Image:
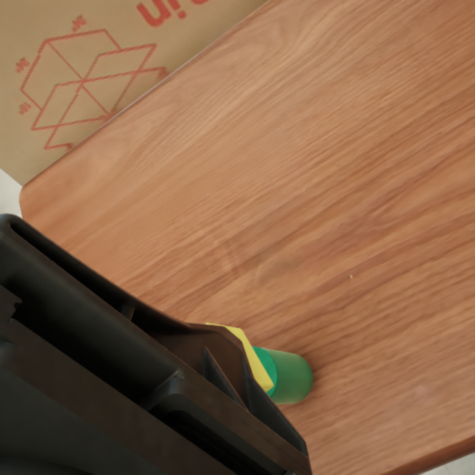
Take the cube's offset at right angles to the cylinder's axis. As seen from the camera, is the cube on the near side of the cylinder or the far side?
near
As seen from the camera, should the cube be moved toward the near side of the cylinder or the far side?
far
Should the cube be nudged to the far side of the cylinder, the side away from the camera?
Yes
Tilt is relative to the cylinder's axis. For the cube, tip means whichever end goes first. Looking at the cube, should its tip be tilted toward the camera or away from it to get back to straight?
away
